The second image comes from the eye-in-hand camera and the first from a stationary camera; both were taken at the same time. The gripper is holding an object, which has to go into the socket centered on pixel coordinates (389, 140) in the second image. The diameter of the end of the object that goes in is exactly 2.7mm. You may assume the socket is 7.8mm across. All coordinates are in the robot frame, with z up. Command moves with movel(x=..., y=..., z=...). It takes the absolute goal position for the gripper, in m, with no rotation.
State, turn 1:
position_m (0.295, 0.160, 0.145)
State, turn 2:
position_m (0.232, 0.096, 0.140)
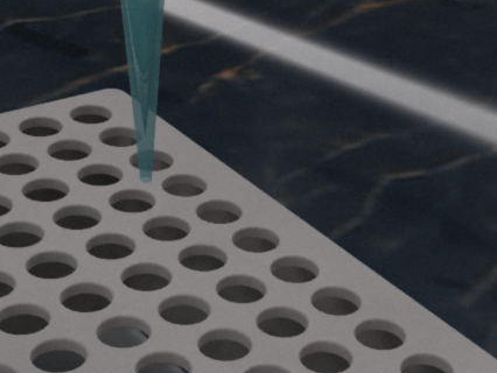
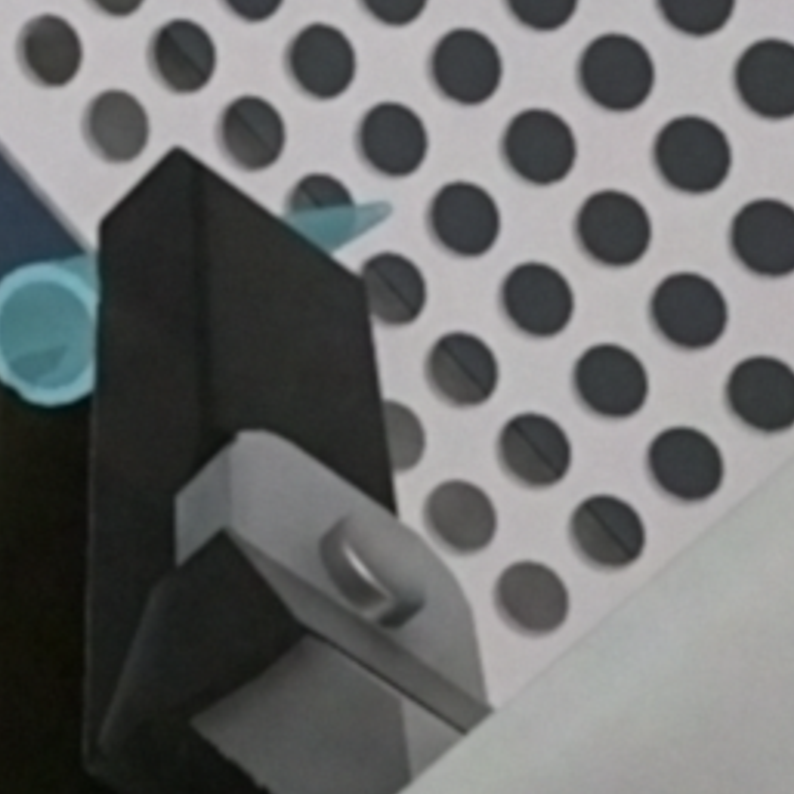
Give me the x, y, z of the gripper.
(0.232, 0.096, 0.140)

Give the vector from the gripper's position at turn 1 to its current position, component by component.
(-0.063, -0.064, -0.005)
